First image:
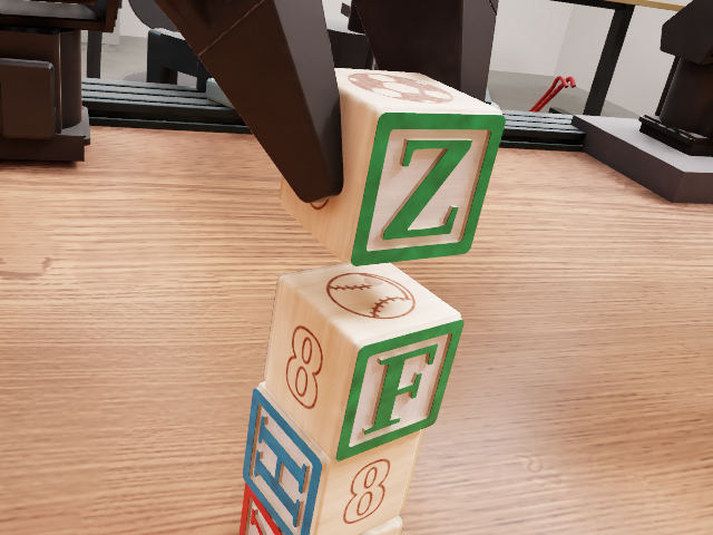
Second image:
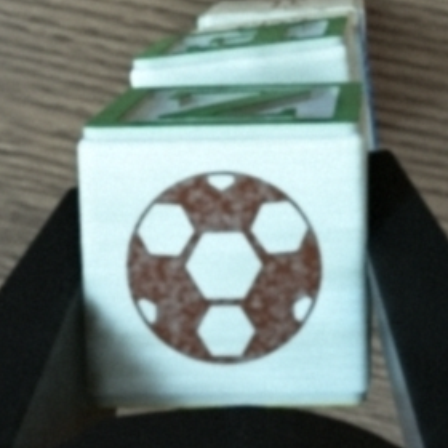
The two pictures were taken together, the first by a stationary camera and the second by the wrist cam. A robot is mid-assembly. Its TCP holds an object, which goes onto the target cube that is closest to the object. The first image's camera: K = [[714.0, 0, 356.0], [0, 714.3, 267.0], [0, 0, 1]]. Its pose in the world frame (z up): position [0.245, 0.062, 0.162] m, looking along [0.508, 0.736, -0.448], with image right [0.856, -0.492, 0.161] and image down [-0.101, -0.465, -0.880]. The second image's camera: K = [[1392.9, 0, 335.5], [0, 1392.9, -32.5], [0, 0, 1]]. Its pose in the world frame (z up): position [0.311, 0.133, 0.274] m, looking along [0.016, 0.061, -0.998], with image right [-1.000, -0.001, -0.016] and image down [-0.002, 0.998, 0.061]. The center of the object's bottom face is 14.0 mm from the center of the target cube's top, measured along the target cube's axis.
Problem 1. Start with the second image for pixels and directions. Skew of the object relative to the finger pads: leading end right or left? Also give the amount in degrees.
0°

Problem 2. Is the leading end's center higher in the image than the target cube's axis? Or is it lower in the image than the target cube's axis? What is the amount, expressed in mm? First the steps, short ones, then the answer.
Leading end at [251, 201], target cube at [251, 157]
Gap along the axis ≈ 14.0 mm
Pushed straight on, it lands at [259, 177]
Its miss has a component of 20.8 px down in the image
Scale that way ≈ 7.37 px/mm
Offset = 20.8 / 7.37 = 2.8 mm
Answer: 2.8 mm lower

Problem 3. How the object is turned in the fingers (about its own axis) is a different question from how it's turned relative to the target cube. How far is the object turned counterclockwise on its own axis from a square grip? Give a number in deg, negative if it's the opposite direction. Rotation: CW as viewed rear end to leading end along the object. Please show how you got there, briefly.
Across its leading end, its midline runs from [132, 203] to [370, 199]
Square in the fingers, that would run from [133, 215] to [369, 187]
So it's rolled about 6° clockwise
Answer: -6

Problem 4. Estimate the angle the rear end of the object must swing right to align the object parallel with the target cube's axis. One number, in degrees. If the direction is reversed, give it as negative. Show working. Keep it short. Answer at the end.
Leading end at [251, 201]
20 mm back along its center line: [233, 243]
If it were straight, that would be at [237, 243]
The difference has a component of 3.6 px left
At about 9.09 px/mm, that's 3.6 / 9.09 = 0.4 mm
Its rear end leans asin(0.4 / 20) = 1° that way, so its leading end points right
Answer: 1

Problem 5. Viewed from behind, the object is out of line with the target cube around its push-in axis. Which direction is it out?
Clockwise
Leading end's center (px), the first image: [371, 229]
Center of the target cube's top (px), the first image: [371, 293]
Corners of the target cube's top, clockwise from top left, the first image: [275, 273], [381, 253], [468, 314], [358, 346]
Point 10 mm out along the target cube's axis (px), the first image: [379, 252]
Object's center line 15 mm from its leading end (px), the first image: [385, 160]
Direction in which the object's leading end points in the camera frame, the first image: [-0.18, 0.88, 0.44]
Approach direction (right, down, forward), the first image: [-0.16, 0.88, 0.45]
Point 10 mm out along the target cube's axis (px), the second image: [245, 172]
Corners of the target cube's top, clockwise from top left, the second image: [126, 60], [347, 33], [374, 253], [155, 278]
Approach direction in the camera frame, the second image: [0.02, -0.06, 1.00]
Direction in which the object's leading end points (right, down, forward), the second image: [0.04, -0.06, 1.00]
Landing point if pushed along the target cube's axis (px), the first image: [360, 288]

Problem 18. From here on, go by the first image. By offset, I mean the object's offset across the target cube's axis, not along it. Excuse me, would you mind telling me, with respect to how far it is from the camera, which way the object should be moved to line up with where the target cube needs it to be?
Nearer the camera

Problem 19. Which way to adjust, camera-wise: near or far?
Near.
